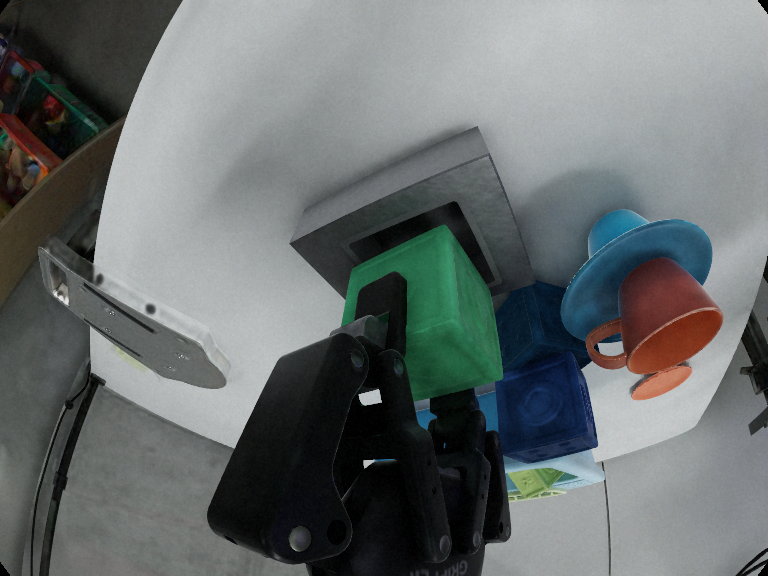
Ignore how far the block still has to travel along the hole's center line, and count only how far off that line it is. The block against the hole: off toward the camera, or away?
away
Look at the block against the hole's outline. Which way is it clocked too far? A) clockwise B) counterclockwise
B
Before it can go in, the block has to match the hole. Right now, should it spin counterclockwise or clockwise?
clockwise
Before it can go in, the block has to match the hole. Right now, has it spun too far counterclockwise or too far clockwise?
counterclockwise
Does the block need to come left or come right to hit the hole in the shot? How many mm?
Right, 1.0 mm
